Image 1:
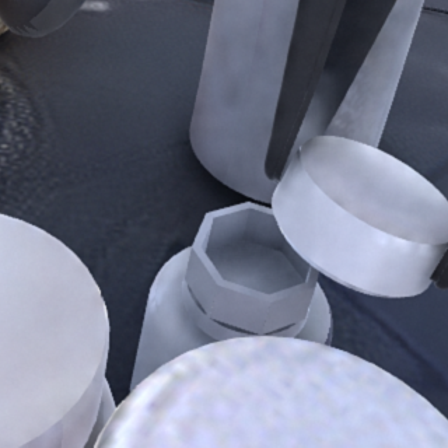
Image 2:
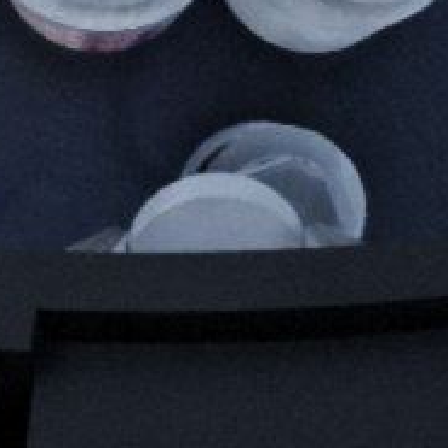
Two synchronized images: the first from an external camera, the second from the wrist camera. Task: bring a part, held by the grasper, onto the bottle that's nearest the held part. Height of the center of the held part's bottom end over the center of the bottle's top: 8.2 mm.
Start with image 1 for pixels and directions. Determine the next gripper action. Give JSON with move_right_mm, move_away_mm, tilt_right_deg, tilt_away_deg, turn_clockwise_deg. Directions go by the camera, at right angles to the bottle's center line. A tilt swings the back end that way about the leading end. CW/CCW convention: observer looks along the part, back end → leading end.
{"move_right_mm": -13.0, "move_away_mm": 1.0, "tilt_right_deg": -10, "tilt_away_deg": -12, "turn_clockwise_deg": 0}
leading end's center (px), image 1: [347, 242]
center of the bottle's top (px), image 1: [258, 248]
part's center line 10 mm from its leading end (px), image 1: [376, 189]
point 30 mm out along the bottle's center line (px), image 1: [300, 98]
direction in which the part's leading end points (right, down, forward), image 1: [-0.39, 0.86, 0.33]
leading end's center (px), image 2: [216, 249]
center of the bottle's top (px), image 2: [290, 223]
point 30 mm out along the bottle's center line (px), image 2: [329, 250]
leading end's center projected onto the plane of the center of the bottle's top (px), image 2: [211, 241]
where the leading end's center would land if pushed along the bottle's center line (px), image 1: [334, 279]
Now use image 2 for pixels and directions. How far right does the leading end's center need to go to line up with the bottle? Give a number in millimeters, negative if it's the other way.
13
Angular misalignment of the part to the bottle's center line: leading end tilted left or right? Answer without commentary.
right
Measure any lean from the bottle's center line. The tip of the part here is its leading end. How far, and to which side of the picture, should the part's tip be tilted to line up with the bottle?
6° to the left
